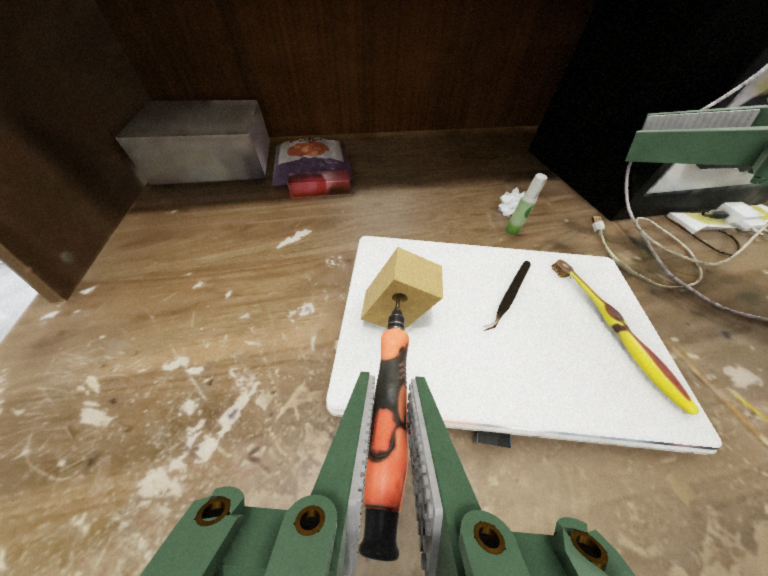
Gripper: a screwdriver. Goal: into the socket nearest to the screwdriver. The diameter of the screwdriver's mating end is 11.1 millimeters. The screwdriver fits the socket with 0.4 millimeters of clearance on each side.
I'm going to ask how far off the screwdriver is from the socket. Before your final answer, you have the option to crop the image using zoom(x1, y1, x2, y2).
zoom(340, 270, 440, 370)
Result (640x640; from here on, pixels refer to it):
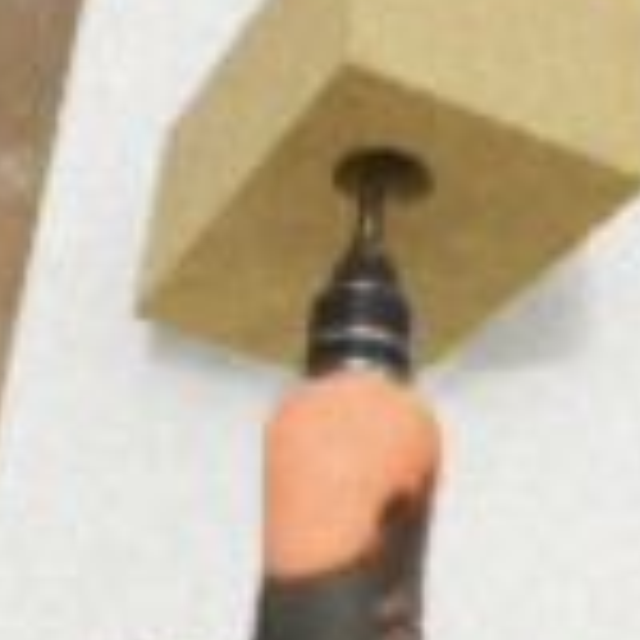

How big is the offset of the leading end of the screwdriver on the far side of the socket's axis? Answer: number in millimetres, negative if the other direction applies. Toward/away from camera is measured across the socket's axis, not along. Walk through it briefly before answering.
Leading end at (372,180), socket at (383,179)
Gap along the axis ≈ 3.4 mm
Pushed straight in, it lands at (375,156)
Its miss has a component of 22.1 px toward the camera
Scale that way ≈ 5.13 px/mm
Offset = 22.1 / 5.13 = 4.3 mm
Final answer: -4.3

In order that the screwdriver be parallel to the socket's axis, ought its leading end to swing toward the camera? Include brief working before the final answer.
If it were straight, the screwdriver would be seen about 54° from end-on
It's seen about 50° from end-on
Its tail end leans 54 - 50 = 4° toward the camera, so its leading end points away from the camera
Final answer: Yes

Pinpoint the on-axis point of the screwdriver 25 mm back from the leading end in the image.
(358,367)

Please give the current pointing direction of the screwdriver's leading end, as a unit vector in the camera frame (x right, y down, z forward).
[0.10, -0.74, 0.67]

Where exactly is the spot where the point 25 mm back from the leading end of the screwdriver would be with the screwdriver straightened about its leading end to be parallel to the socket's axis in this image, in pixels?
(353,377)

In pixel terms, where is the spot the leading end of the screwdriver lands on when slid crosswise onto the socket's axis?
(380,203)
